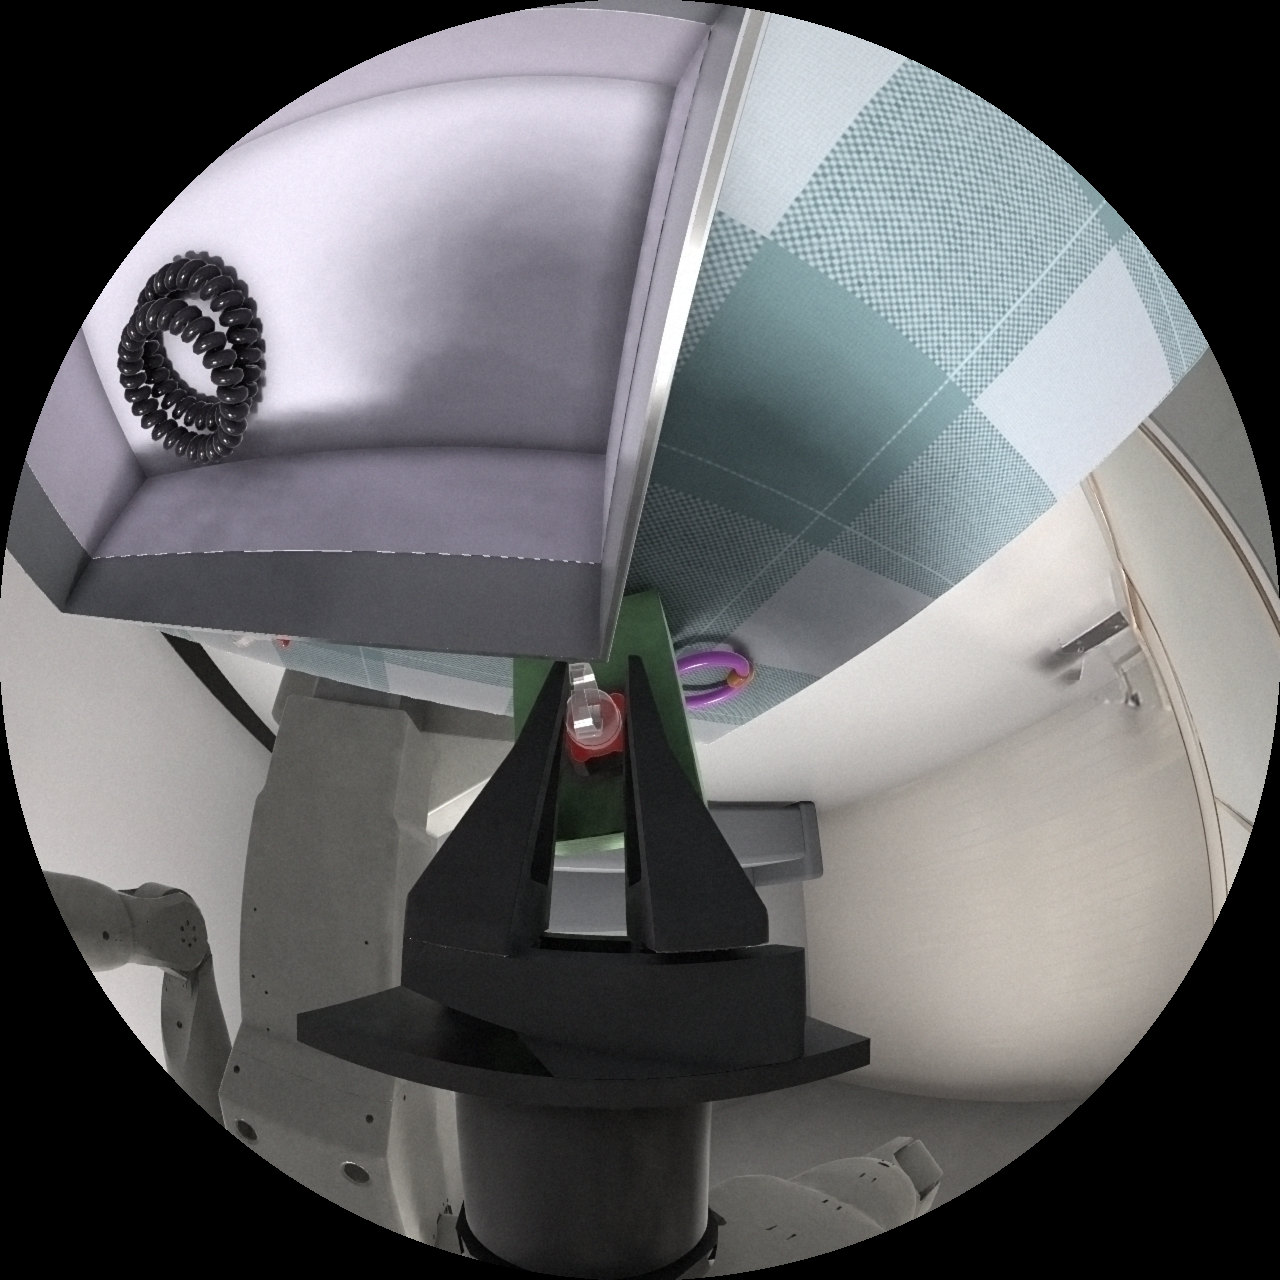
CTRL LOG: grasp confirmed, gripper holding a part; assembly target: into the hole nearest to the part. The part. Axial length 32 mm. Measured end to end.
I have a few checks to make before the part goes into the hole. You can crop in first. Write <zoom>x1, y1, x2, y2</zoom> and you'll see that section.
<zoom>490, 670, 670, 850</zoom>
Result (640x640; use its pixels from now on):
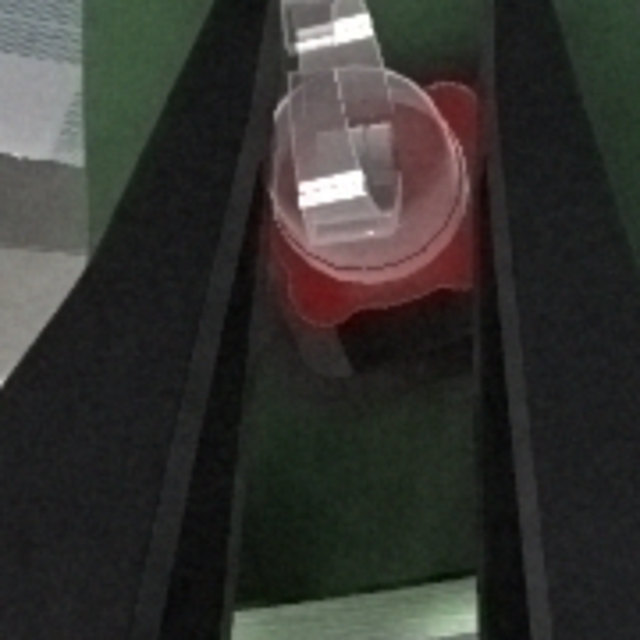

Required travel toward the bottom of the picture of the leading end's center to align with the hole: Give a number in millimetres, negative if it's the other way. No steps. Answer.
0.2

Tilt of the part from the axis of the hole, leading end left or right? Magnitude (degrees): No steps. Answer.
Left, 9°

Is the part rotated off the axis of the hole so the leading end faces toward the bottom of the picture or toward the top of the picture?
Up

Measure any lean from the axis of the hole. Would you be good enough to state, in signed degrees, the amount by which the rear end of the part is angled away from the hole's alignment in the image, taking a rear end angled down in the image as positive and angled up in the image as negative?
+2°
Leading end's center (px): (378, 201)
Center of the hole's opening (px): (397, 219)
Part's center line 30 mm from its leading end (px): (317, 66)
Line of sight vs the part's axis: 20°
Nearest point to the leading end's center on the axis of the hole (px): (383, 203)
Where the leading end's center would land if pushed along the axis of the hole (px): (392, 217)
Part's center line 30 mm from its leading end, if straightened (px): (256, 53)
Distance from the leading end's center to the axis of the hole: 0.5 mm
